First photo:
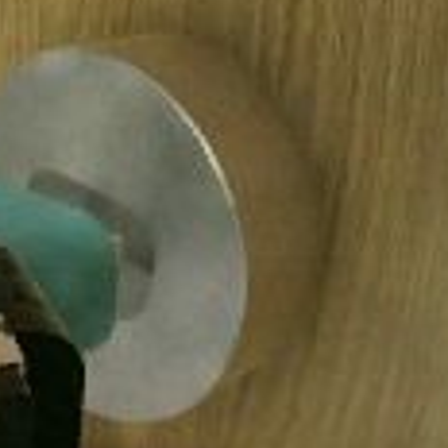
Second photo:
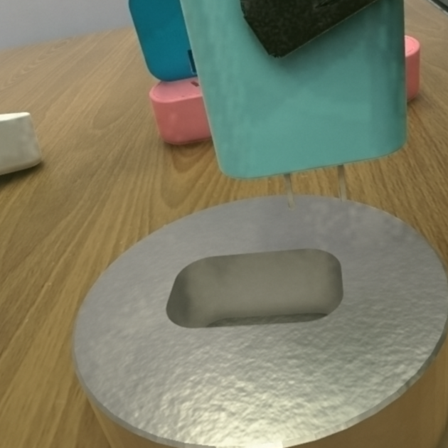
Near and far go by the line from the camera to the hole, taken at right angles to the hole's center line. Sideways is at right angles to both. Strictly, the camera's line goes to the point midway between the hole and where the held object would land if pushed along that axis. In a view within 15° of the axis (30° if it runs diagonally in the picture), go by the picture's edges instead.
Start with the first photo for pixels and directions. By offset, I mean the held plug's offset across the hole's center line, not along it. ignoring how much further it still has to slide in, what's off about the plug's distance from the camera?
it's too close

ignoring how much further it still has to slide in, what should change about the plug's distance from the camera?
make it farther

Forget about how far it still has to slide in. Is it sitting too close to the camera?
Yes

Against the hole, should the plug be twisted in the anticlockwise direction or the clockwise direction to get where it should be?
clockwise

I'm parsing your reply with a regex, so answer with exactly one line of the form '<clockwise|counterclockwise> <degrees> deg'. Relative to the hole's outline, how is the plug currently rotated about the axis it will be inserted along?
counterclockwise 6 deg

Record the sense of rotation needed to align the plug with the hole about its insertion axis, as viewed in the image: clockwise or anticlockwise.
clockwise
